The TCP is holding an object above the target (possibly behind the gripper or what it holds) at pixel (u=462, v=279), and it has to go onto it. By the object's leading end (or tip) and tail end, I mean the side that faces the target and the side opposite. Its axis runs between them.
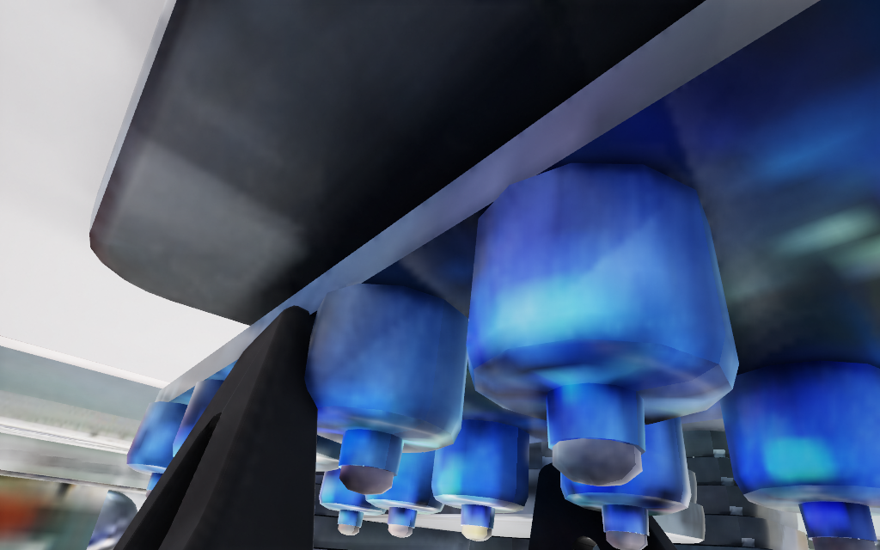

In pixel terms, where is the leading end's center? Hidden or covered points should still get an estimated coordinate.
[461, 359]
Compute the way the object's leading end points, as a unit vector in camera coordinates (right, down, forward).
[0.12, -0.85, 0.52]
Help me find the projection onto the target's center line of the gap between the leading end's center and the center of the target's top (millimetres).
16.2 mm
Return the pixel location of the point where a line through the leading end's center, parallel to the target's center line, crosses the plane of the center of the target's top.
[465, 278]
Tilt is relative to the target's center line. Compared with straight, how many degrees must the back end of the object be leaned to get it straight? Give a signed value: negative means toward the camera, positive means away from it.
+2°
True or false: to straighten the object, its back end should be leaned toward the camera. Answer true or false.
false
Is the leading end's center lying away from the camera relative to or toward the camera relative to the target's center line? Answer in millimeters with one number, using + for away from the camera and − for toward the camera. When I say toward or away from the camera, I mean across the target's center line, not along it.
-0.2
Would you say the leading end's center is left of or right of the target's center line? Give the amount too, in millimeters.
right, 0.6 mm
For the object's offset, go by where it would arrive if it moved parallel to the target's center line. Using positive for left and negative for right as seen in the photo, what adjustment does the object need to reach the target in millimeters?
+0.6 mm
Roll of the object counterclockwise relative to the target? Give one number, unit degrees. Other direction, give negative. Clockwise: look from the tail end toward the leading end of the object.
0
